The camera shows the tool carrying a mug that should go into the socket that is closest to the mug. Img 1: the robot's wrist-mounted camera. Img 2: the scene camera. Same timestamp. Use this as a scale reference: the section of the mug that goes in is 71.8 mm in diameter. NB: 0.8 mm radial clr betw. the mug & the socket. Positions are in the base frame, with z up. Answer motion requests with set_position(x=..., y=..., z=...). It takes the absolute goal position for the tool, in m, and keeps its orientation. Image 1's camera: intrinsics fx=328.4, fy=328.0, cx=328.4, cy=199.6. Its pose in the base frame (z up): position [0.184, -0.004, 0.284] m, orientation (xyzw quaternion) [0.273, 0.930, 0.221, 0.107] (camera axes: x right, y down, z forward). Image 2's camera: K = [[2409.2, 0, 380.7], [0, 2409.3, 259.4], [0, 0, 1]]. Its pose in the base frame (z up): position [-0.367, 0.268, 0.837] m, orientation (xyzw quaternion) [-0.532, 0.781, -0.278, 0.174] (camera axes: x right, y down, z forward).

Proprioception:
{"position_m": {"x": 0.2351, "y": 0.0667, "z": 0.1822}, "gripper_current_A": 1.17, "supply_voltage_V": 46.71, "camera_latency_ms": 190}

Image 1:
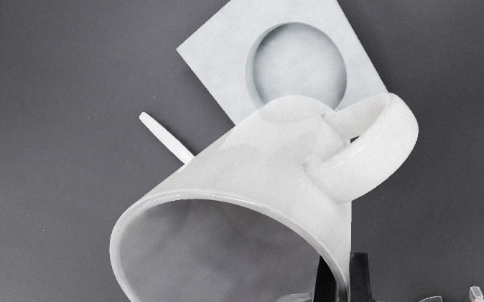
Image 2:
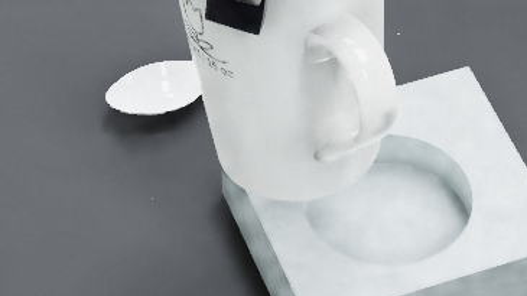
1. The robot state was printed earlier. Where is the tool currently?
{"x": 0.2351, "y": 0.0667, "z": 0.1822}

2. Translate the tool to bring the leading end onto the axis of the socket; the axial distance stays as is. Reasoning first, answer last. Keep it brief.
Now at {"x": 0.2351, "y": 0.0667, "z": 0.1822}
Move by {"x": -0.0150, "y": -0.0351, "z": 0.0000}
x: 0.2351 - 0.0150 = 0.2201
y: 0.0667 - 0.0351 = 0.0316
z: 0.1822 + 0.0000 = 0.1822
Answer: set_position(x=0.2201, y=0.0316, z=0.1822)

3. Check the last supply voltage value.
46.71 V
